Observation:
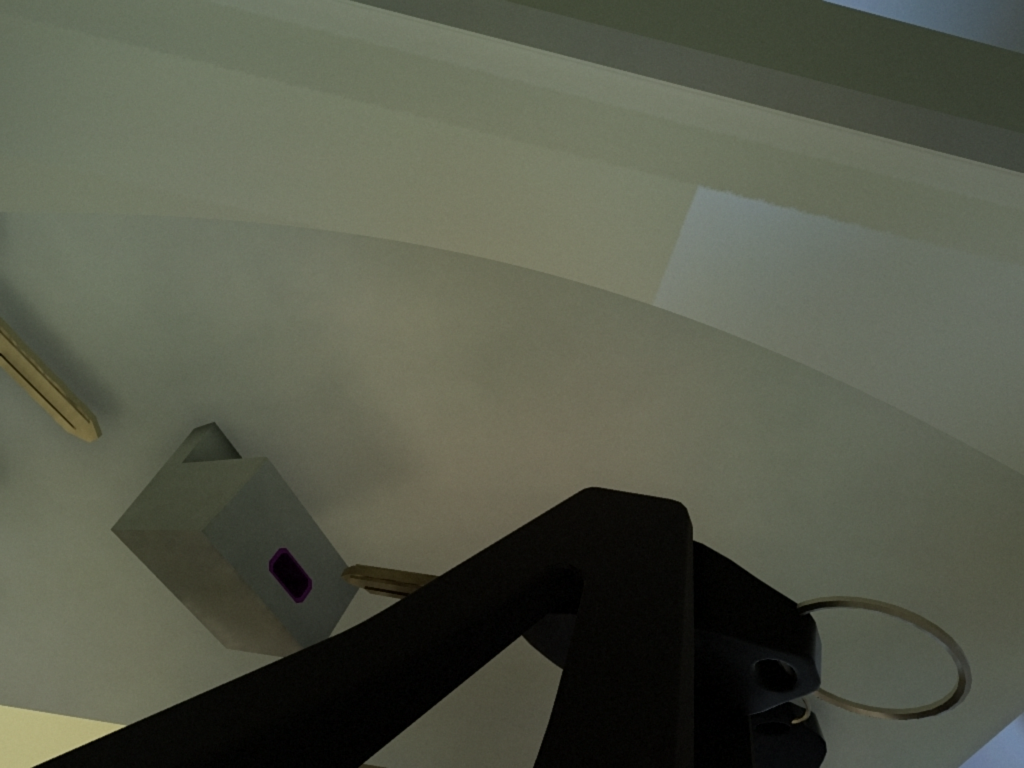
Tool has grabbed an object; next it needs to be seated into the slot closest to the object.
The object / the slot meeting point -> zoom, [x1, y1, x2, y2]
[230, 490, 450, 710]
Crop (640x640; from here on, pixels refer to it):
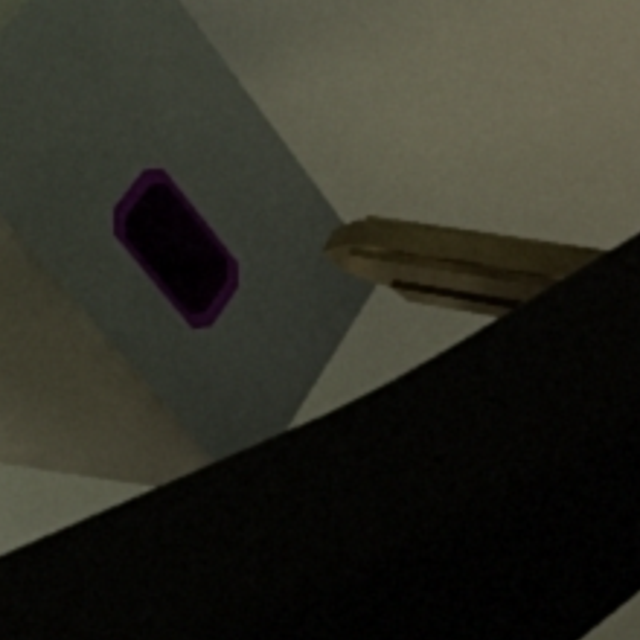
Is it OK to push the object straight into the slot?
Not yet. Tilt the object's rear end 4 degrees up in the image, pivoting on its leading end. Turn it 13 degrees clockwise, as seen from its rear end. Then push it straight in.
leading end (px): (340, 250)
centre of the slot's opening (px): (178, 249)
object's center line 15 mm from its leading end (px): (523, 280)
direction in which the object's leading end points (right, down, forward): [-0.85, 0.05, 0.52]
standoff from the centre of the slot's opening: 14.4 mm
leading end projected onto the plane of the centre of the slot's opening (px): (180, 242)
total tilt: 4 degrees
